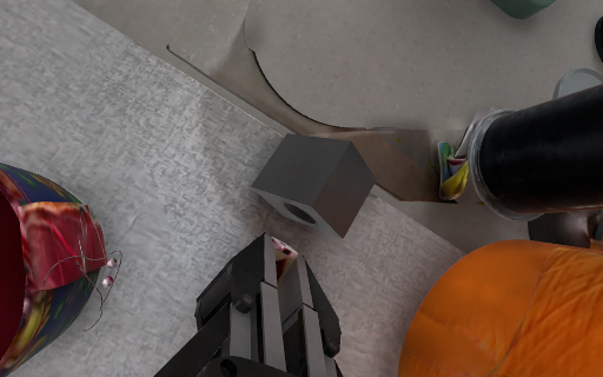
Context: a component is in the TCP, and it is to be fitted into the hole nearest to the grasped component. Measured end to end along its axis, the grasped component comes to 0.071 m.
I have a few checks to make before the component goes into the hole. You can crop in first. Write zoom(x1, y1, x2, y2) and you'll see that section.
zoom(240, 170, 360, 290)
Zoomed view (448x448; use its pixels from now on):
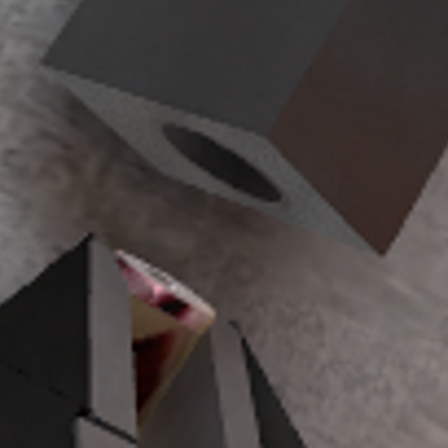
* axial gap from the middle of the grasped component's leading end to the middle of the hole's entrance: 1.7 cm
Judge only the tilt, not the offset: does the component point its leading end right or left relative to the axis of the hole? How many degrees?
0°
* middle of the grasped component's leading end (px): (163, 278)
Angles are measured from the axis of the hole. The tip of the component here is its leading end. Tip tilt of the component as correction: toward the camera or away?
As correction, the tip should be tilted 11° away from the camera.
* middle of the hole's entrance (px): (220, 163)
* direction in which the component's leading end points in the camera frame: [0.53, -0.85, 0.08]
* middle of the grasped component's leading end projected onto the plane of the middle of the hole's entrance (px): (227, 174)
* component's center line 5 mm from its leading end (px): (144, 309)
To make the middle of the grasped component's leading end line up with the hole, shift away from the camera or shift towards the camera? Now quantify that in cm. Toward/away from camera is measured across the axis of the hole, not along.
Hard to tell from this view: somewhere between 1.2 cm towards and 0.1 cm away. I'd look again from closer, or from another side.
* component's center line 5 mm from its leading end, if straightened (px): (144, 309)
